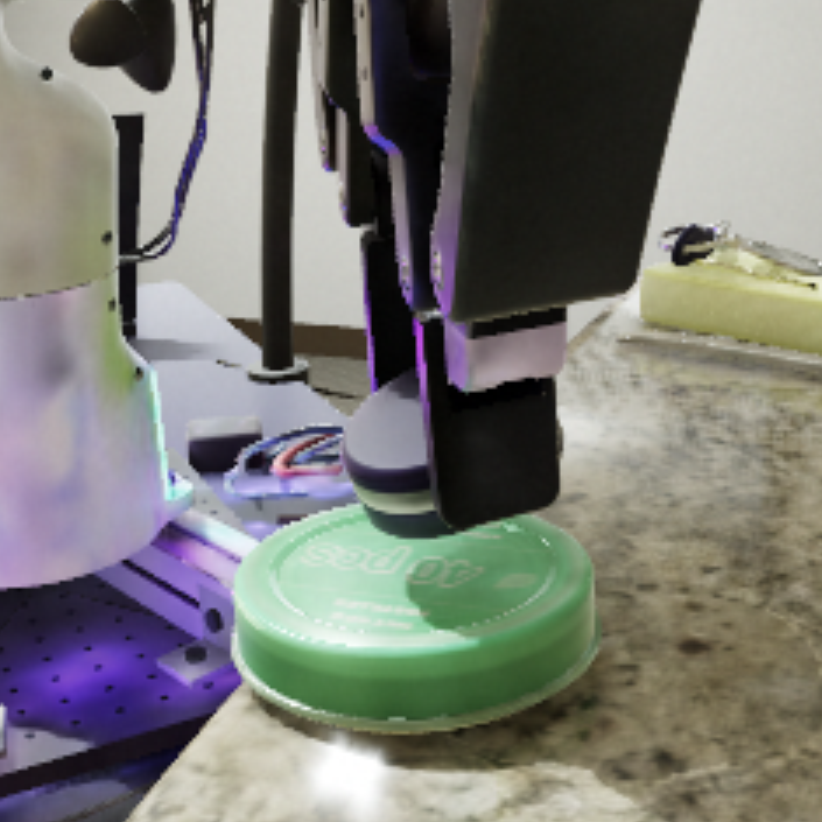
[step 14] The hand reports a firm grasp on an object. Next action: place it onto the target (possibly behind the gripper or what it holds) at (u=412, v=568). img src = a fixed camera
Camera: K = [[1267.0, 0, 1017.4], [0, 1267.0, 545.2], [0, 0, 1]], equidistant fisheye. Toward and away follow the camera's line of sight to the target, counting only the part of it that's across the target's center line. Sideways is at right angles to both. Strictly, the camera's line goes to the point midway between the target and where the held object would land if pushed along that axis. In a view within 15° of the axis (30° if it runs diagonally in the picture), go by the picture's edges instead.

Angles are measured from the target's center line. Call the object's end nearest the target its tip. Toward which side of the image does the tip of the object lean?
Right
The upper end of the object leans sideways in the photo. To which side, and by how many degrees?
Left, 19°
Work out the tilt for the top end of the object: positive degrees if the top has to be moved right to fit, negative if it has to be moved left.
+19°
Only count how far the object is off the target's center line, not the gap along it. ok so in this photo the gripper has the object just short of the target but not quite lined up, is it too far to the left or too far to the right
too far to the right
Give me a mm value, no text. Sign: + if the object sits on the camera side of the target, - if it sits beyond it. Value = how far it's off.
-3
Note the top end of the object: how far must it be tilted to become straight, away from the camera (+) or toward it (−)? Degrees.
12°
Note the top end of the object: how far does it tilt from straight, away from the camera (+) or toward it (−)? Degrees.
-12°
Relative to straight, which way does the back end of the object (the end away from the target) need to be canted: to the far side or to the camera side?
Far side
